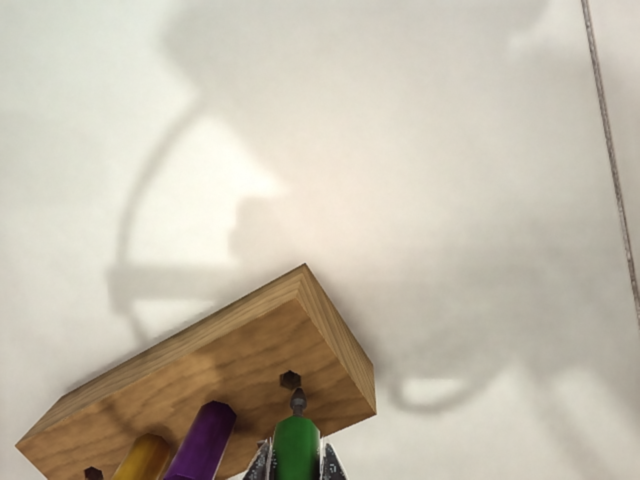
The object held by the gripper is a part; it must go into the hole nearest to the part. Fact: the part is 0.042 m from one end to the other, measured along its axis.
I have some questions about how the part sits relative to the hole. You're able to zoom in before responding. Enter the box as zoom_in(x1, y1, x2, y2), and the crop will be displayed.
zoom_in(190, 330, 340, 480)
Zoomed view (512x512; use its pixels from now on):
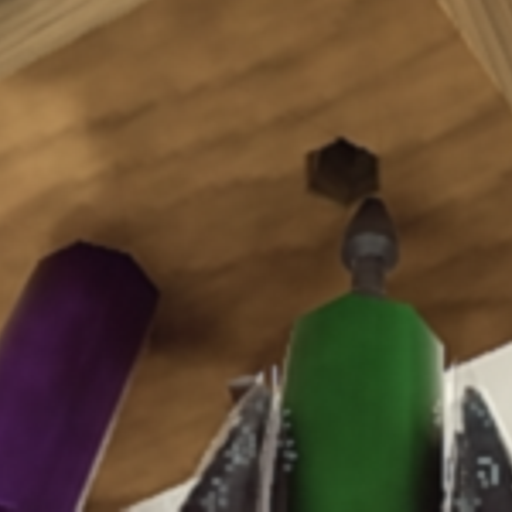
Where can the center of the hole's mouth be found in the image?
(343, 174)
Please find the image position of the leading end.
(373, 203)
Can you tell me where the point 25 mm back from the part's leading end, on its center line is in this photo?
(356, 458)
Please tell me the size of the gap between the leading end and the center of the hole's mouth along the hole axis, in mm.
1.2 mm
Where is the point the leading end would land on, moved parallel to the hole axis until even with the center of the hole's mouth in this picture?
(375, 193)
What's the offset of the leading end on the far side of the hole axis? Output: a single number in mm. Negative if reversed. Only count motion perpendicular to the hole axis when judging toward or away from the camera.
1.2
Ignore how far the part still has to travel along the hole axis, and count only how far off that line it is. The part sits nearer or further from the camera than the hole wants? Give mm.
Further, 1.2 mm.
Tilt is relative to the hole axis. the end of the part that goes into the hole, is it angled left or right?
left
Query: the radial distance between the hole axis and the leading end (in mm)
3.2 mm
